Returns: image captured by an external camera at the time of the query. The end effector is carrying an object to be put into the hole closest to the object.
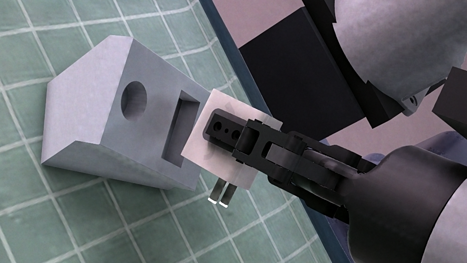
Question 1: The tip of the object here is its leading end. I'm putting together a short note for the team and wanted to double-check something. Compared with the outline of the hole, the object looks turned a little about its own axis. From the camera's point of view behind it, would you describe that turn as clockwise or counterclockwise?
Counterclockwise

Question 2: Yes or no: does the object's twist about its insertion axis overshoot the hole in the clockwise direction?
No

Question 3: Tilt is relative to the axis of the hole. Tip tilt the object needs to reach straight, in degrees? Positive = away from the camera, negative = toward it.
-7.4°

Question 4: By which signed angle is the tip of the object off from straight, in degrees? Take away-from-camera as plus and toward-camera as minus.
+7.4°

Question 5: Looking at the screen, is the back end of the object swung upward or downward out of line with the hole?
downward

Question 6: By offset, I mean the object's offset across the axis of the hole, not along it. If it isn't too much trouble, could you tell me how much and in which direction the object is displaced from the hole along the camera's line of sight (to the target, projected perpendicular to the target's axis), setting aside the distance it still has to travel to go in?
7 mm toward the camera

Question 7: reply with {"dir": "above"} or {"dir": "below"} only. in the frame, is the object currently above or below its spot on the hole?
{"dir": "above"}
